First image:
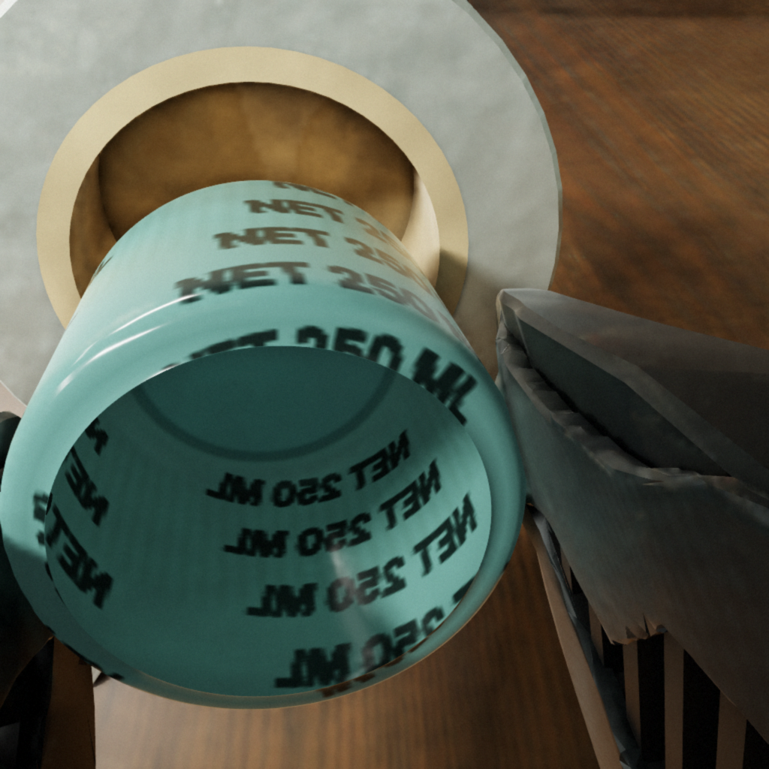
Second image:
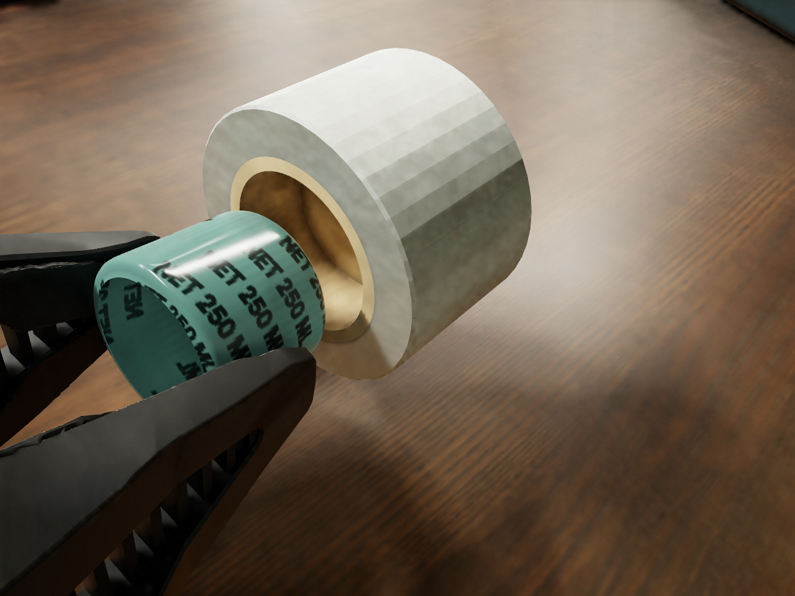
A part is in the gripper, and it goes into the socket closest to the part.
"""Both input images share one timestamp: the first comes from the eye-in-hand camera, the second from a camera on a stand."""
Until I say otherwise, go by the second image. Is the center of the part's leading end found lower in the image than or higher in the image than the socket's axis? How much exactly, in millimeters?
Lower, 1.9 mm

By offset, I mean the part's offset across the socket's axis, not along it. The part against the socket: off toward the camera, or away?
away

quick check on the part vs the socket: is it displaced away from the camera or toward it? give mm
away from the camera, 4.0 mm

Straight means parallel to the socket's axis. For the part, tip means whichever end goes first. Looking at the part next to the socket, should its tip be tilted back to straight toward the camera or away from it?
Its tip should be tilted back toward the camera.

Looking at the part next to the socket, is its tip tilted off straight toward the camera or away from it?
Its tip is tilted off away from the camera.
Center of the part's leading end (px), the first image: (263, 343)
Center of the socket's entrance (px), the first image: (260, 267)
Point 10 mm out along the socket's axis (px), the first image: (260, 322)
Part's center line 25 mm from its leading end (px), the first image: (275, 510)
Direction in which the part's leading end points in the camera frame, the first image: [-0.16, -0.48, 0.86]
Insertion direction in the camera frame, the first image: [-0.12, -0.59, 0.80]
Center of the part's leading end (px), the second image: (269, 283)
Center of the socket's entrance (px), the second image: (298, 254)
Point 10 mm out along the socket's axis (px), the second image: (259, 277)
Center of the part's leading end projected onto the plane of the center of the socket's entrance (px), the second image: (294, 268)
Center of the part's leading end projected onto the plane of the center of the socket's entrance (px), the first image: (263, 306)

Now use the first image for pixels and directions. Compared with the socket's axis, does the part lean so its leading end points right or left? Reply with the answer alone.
Left

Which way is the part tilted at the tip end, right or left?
Left

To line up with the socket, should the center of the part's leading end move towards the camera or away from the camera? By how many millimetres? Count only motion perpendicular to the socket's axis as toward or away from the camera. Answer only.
Towards, 4.4 mm

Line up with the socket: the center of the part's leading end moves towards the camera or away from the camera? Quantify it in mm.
Towards, 4.4 mm
